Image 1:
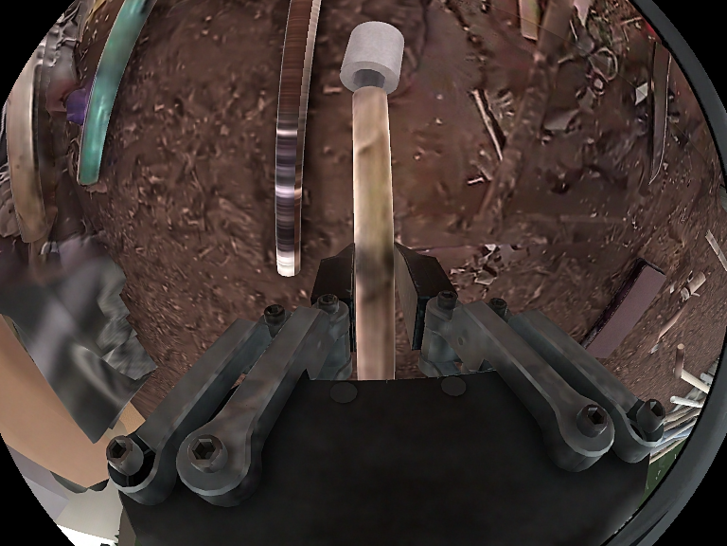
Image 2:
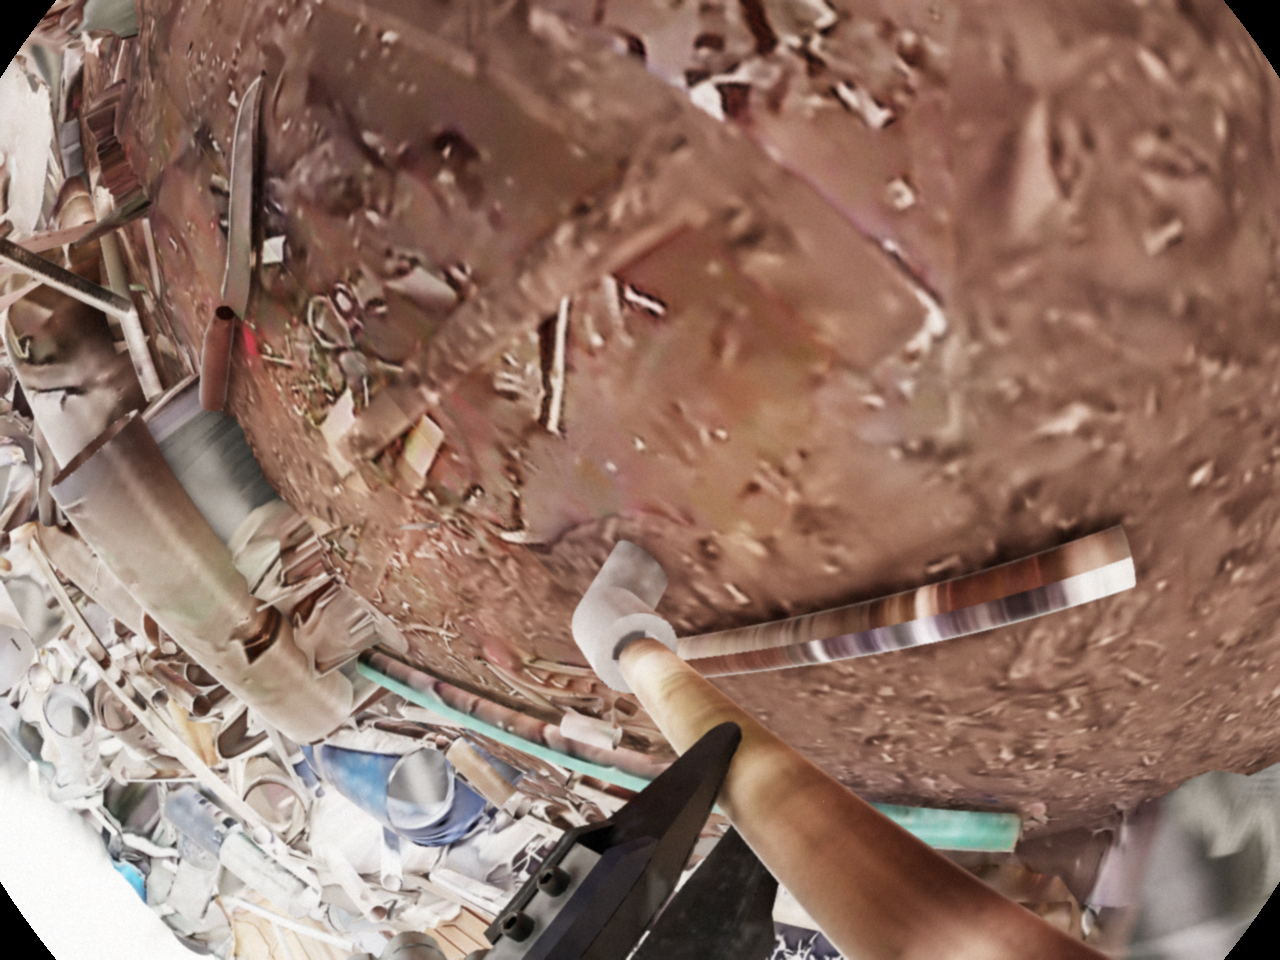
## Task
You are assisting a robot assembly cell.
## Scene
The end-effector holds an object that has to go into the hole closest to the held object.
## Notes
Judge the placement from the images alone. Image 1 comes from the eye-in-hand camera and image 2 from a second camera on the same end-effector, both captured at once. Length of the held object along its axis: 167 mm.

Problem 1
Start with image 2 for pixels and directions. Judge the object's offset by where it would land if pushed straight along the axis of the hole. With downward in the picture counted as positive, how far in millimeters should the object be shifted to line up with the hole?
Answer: +1.8 mm
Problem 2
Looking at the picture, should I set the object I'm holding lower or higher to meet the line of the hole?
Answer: lower
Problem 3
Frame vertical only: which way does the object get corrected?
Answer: Toward the bottom
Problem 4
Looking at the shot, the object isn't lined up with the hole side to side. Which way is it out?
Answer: Left
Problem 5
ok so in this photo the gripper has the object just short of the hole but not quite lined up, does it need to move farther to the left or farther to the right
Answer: farther to the right
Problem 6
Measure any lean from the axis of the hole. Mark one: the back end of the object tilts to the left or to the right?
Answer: left
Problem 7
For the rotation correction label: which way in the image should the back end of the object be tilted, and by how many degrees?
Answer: Right, 6°
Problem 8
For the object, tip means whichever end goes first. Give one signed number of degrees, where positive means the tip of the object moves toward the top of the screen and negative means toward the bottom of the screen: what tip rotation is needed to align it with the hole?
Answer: 8
